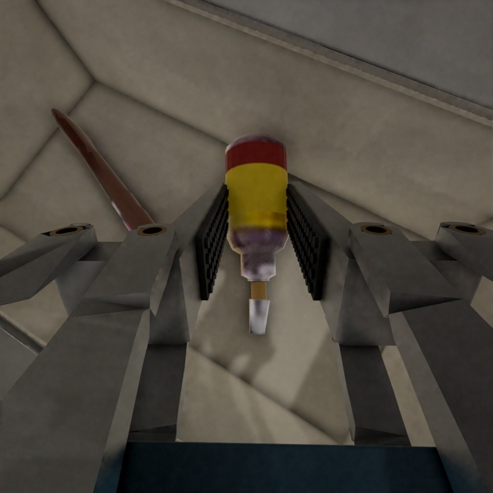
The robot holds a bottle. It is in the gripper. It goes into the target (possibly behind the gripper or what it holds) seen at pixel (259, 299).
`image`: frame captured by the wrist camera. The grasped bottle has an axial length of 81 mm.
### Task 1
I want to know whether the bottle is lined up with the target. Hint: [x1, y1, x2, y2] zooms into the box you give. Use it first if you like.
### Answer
[200, 230, 300, 330]
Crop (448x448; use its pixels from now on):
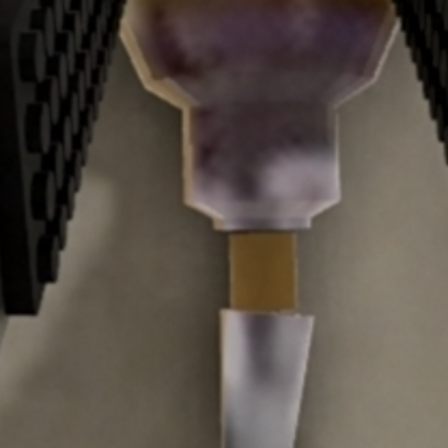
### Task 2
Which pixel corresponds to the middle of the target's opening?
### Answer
(266, 313)
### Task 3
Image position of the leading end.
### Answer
(264, 308)
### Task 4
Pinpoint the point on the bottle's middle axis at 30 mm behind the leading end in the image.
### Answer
(258, 41)
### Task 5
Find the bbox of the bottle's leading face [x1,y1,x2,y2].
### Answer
[231, 305, 297, 311]
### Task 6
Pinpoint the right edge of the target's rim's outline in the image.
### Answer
(305, 316)
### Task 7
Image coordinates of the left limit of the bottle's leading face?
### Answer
(230, 308)
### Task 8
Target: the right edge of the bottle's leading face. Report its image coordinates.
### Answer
(297, 308)
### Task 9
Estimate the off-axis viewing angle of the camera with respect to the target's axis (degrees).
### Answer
88.7 degrees
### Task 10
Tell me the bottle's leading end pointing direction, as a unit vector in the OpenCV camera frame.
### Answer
[0.02, 0.99, -0.12]
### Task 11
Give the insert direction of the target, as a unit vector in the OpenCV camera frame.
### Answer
[-0.09, 0.98, -0.18]
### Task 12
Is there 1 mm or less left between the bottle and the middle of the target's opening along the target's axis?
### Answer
Yes
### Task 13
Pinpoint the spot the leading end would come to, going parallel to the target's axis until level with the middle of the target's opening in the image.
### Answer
(263, 313)
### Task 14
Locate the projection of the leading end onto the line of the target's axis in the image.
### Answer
(267, 308)
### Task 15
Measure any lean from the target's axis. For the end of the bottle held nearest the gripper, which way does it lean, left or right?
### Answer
left
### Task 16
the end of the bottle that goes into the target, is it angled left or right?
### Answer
right
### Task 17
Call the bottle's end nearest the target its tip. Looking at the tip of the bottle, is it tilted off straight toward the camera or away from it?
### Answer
Away
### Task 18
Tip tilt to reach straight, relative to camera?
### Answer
3.7° toward the camera.
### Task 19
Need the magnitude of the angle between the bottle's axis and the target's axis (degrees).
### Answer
6.8 degrees
